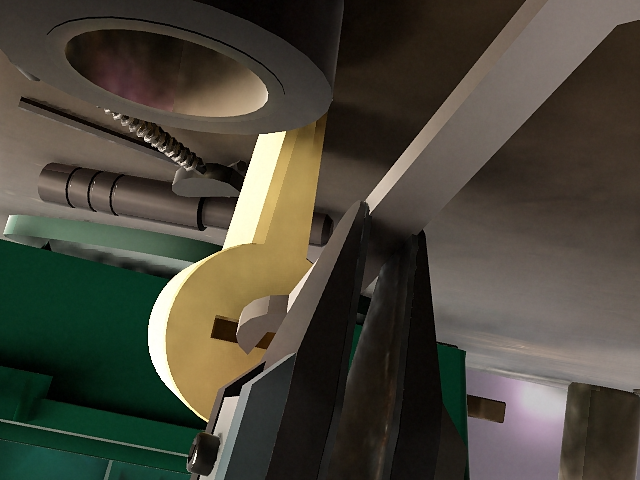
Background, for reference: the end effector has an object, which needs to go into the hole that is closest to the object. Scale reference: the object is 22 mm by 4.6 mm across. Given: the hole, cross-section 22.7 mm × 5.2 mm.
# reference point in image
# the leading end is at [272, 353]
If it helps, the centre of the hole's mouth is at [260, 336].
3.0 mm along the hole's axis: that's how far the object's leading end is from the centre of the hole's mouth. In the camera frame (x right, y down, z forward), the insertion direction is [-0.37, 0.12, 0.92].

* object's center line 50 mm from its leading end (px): [387, 220]
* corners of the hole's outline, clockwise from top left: [215, 314], [308, 335], [303, 357], [210, 337]
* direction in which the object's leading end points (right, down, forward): [-0.44, 0.57, 0.69]
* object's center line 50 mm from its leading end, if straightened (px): [372, 375]
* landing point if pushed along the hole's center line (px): [268, 352]
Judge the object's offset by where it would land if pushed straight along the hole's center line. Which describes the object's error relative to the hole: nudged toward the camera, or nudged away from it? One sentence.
It's nudged away from the camera.
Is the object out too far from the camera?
Yes
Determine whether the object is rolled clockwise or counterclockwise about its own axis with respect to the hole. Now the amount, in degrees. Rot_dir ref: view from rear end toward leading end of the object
clockwise, 5.7°
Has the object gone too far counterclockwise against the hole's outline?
No
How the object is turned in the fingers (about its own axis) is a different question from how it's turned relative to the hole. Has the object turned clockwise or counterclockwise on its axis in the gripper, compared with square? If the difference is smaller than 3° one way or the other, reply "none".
none
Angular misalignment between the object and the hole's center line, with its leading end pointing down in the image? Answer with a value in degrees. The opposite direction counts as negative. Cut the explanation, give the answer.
29.7
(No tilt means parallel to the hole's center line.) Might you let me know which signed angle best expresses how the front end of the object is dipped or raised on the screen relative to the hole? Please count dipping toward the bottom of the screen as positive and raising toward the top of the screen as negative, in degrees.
+29.7°
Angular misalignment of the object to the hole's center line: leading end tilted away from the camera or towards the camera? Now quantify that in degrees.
towards, 2.6°
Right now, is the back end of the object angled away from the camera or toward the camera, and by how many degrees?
Away from the camera, 2.6 degrees
